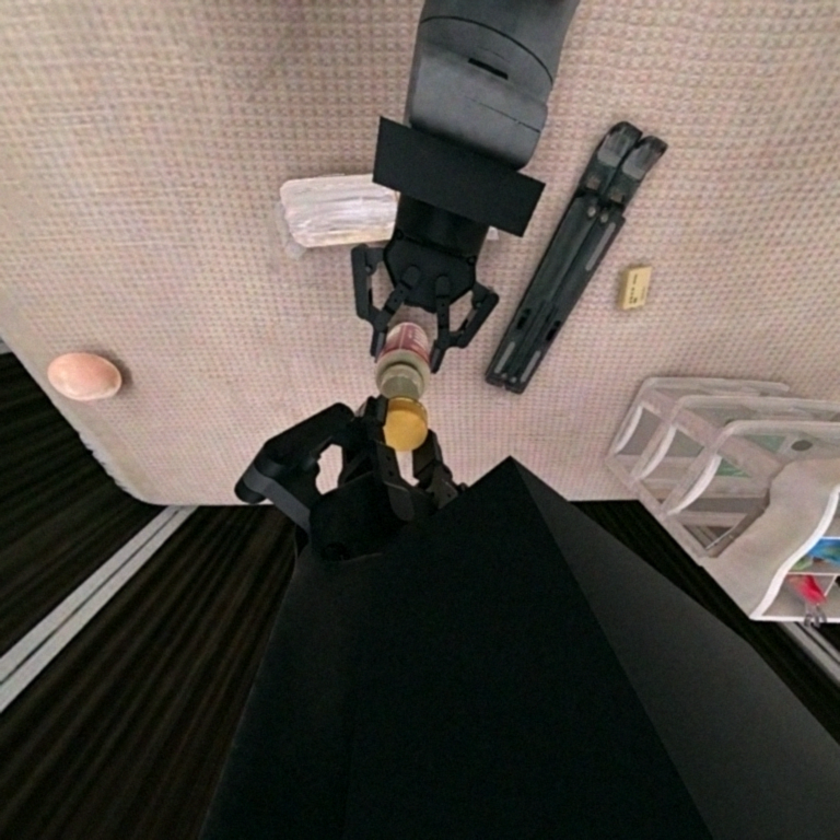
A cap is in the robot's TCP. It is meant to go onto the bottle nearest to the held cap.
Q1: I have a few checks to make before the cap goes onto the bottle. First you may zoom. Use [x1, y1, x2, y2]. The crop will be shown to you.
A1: [350, 340, 470, 460]
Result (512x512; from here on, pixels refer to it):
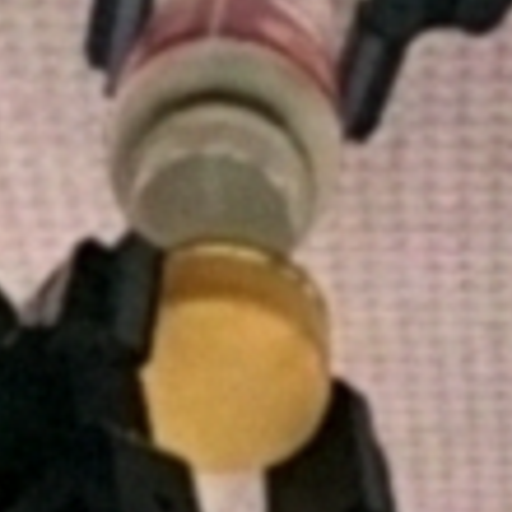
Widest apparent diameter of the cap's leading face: 220 px
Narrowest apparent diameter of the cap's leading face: 176 px

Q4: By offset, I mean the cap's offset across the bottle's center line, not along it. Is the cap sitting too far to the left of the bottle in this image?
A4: No

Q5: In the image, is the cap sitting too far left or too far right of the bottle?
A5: Right
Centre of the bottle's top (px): (212, 230)

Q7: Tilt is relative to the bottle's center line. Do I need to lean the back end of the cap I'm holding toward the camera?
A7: Yes.

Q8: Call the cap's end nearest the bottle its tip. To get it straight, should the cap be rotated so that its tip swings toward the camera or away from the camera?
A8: Away from the camera
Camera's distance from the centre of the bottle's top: 21.7 cm
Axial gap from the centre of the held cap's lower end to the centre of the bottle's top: 20 mm
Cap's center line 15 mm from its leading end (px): (215, 382)
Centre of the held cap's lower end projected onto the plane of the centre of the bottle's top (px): (229, 280)

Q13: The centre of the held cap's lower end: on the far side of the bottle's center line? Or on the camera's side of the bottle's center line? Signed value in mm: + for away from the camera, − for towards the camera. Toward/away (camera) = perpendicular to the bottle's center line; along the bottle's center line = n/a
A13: +10

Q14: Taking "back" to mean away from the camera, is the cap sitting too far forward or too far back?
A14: too far back
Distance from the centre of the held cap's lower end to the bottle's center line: 11 mm
